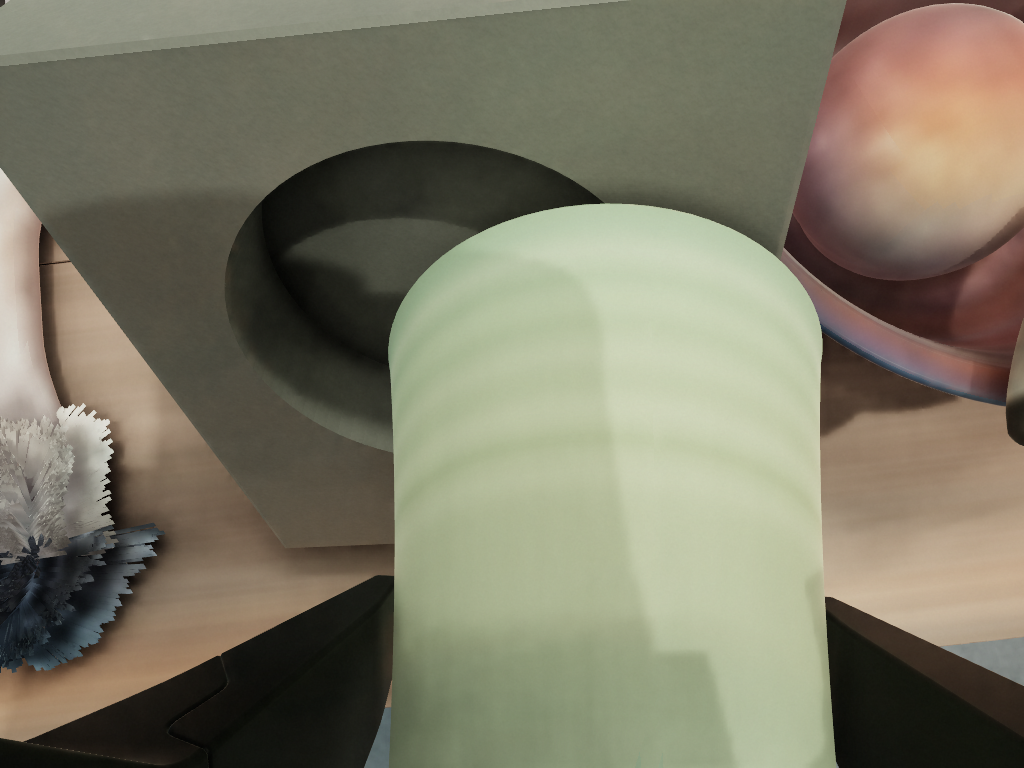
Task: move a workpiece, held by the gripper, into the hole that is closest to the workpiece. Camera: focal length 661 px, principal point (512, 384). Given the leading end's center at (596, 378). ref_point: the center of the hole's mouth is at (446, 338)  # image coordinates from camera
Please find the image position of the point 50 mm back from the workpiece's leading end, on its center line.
(601, 642)
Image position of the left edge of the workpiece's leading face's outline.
(391, 370)
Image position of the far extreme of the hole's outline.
(461, 460)
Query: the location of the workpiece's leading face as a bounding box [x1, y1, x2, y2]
[391, 200, 819, 488]
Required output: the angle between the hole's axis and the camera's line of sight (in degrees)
45 degrees
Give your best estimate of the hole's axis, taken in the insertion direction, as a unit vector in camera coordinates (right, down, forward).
[0.01, -0.75, 0.66]
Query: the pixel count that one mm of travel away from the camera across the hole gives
3.8
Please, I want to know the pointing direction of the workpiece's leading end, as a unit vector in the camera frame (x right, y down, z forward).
[0.07, -0.76, 0.65]
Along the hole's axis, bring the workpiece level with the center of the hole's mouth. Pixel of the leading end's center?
(594, 359)
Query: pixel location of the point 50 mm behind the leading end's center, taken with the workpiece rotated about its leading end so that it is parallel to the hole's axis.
(624, 641)
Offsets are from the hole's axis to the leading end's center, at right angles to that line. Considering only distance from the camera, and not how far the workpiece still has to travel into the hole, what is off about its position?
It is too far from the camera
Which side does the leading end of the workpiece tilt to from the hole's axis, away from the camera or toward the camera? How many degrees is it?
Toward, 1 degree
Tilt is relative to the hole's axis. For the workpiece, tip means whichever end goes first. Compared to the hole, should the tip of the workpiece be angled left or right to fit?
Left.
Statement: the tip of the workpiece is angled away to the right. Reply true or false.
true
